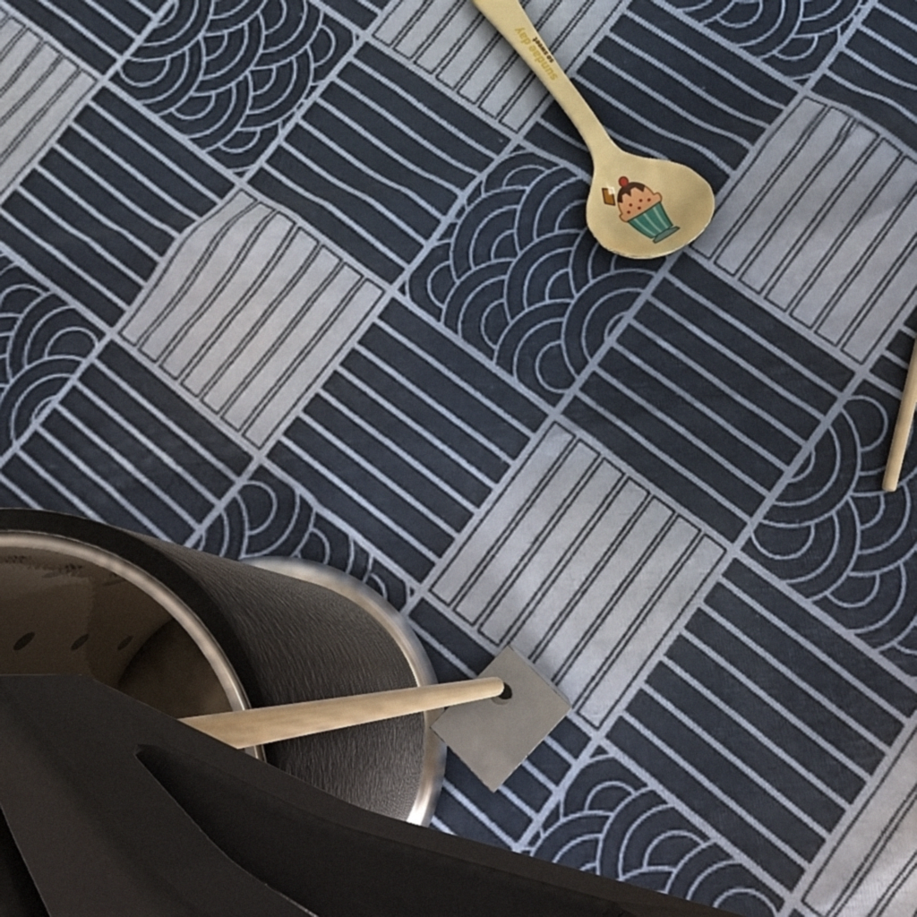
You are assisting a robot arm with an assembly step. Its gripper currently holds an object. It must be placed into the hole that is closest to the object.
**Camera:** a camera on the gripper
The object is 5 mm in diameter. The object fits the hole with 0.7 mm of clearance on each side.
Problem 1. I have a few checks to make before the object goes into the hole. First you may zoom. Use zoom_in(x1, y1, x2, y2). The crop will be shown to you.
zoom_in(430, 640, 530, 740)
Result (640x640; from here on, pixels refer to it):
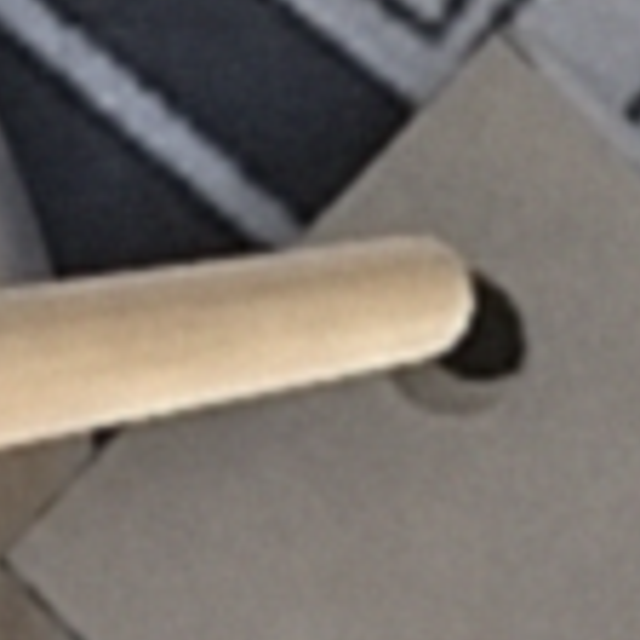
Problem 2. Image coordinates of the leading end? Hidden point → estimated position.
(419,296)
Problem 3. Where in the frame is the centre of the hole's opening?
(452,342)
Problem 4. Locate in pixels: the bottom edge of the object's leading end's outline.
(419,358)
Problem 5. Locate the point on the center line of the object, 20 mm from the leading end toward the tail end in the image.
(286,319)
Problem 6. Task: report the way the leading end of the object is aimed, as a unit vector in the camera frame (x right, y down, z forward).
[0.29, 0.19, 0.94]
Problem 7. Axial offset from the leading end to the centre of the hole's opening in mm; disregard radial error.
Can't tell exactly from nearly end-on: roughly 0 to 21 mm. A look from the side would settle it.
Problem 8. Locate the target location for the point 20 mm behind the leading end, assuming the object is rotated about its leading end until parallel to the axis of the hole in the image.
(390,319)
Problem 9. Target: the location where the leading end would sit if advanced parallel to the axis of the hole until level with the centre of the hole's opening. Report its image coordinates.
(437,282)
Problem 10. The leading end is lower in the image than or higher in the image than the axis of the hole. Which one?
Higher
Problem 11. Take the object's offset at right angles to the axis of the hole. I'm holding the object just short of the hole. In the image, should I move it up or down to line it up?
down
